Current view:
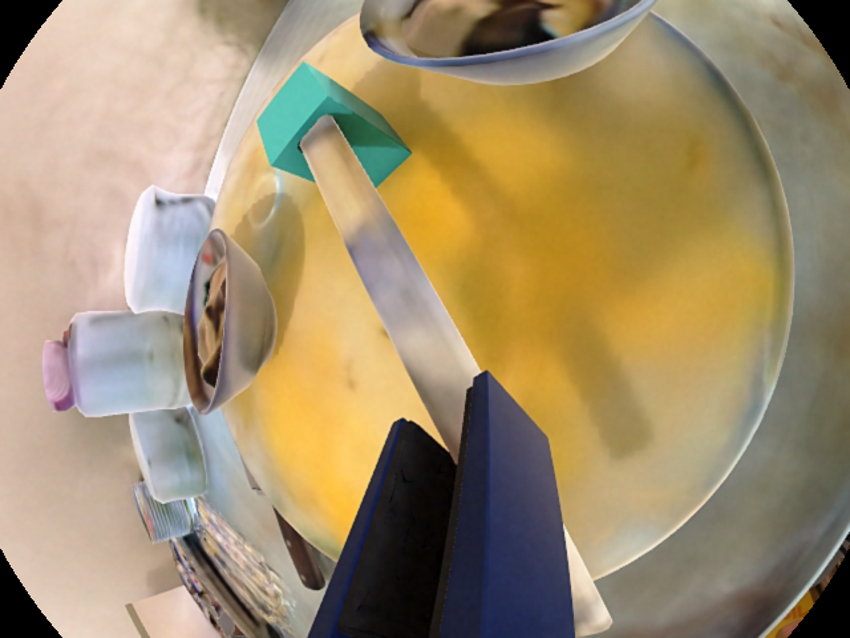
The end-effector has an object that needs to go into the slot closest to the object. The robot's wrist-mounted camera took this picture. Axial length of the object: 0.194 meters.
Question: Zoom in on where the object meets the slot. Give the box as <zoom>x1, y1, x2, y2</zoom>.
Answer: <zoom>240, 70, 400, 230</zoom>
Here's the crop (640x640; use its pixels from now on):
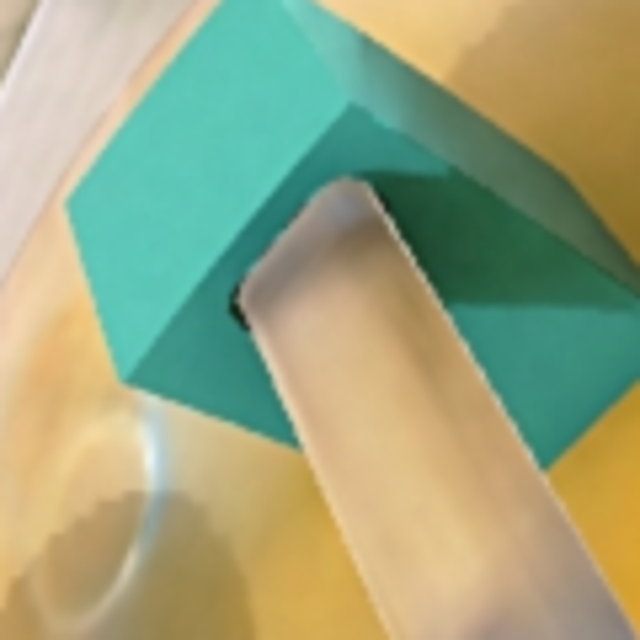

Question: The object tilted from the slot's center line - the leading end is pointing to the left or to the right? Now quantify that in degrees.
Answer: 0°

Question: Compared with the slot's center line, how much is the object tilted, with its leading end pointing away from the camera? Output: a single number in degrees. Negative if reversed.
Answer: 0

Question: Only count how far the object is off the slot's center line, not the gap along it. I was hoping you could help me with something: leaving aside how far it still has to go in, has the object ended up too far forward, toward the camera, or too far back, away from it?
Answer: forward
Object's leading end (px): [305, 248]
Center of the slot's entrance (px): [306, 257]
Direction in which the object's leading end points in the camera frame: [-0.46, -0.84, 0.28]
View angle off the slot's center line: 37°
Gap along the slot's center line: 0.0019 m
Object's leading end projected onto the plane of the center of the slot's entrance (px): [300, 238]
